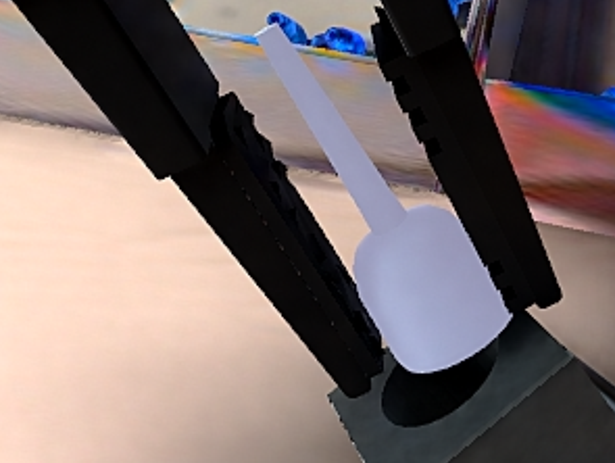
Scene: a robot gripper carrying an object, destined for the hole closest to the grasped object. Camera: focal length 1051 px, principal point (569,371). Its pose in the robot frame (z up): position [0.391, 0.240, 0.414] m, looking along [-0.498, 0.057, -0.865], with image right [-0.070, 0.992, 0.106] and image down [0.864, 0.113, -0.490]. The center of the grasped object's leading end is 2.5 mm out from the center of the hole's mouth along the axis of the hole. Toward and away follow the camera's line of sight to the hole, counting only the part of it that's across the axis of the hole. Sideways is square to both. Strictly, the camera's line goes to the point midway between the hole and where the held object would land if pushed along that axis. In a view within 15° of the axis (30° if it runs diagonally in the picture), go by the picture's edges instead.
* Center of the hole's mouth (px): (439,371)
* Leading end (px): (458,330)
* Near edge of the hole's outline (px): (464,403)
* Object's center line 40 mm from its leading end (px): (290,67)
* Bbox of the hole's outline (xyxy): [381, 320, 498, 427]
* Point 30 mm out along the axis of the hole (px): (301,211)
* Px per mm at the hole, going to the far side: 4.0
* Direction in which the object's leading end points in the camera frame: [0.44, 0.75, 0.50]
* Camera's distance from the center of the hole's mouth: 14.4 cm
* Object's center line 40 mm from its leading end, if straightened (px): (268,96)
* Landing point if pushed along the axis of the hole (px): (468,342)
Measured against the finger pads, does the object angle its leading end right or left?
Right
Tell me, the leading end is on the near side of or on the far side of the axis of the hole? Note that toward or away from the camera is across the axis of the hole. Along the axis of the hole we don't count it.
Far side
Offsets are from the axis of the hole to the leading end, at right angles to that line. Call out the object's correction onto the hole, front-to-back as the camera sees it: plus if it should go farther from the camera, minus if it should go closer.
-1.1 mm
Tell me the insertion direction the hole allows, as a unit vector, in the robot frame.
[0.21, 0.57, -0.79]
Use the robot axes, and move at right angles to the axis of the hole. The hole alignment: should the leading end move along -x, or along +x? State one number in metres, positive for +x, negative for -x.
+0.0044
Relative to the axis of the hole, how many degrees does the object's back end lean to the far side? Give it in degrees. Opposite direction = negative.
+7
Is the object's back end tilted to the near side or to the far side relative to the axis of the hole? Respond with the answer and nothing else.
Far side
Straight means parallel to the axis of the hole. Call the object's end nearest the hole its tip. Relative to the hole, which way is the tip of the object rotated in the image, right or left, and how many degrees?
Left, 6 degrees
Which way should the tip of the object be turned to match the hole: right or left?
Right
